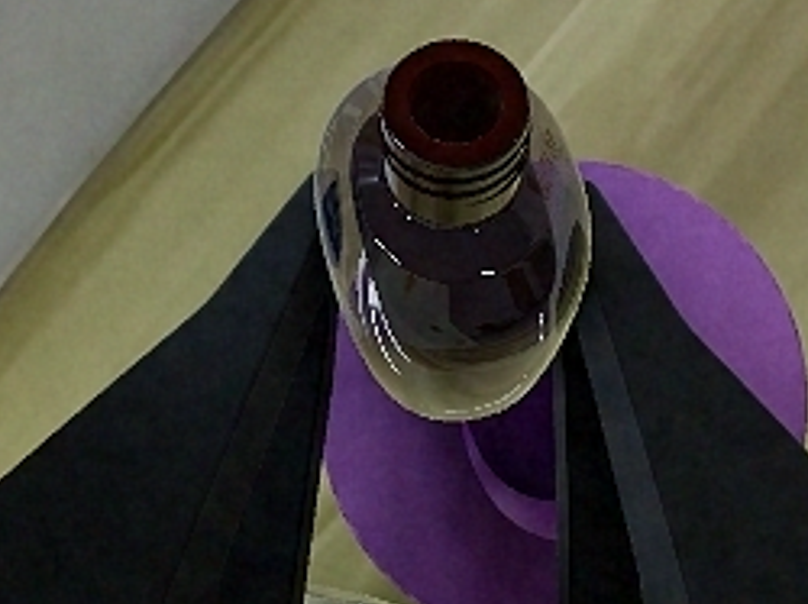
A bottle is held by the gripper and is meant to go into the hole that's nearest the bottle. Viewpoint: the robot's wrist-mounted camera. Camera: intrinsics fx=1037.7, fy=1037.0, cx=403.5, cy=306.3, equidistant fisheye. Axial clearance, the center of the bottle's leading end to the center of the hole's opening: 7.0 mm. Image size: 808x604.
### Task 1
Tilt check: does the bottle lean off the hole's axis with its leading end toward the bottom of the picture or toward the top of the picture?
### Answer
down
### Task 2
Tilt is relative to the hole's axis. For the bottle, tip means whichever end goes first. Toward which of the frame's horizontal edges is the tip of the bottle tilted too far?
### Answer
Toward the bottom edge
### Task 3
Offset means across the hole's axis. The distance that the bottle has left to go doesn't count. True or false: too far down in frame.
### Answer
False
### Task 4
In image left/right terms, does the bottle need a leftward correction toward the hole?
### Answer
No
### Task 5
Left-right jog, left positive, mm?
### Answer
-16.3 mm
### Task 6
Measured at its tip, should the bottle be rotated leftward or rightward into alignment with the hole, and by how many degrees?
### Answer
Rightward, 2°
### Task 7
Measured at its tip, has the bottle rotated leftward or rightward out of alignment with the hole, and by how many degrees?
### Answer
Leftward, 2°
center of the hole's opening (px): (569,410)
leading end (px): (447,301)
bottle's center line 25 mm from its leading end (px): (450,227)
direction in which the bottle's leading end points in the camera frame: [0.03, 0.31, 0.95]
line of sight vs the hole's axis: 8 degrees
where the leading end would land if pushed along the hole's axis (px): (448,302)
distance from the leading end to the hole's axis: 2.19 cm
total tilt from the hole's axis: 18 degrees
